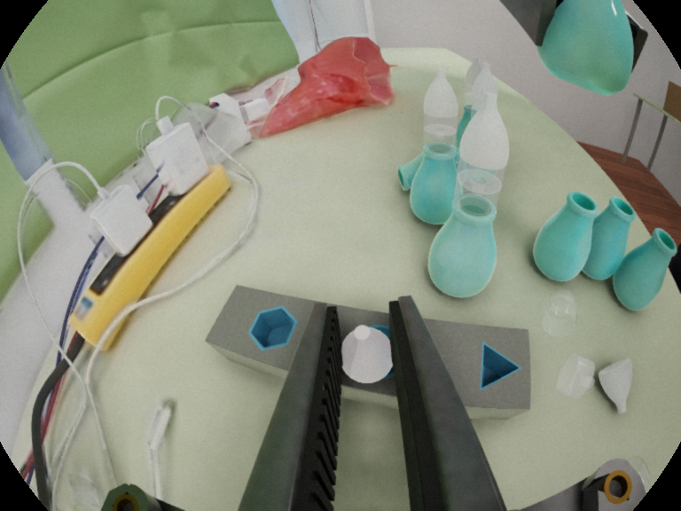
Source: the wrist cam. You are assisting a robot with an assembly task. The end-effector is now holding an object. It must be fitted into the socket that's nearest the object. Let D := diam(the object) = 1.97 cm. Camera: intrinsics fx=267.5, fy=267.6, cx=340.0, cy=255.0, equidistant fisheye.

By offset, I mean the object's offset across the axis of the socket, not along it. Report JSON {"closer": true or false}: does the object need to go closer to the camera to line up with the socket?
{"closer": false}
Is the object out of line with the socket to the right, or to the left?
left
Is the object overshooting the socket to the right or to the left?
left
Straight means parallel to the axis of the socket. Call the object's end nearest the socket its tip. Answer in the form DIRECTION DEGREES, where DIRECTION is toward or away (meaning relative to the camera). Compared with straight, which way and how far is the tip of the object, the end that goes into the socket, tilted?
away 4
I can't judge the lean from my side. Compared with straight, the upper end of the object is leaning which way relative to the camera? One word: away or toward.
toward
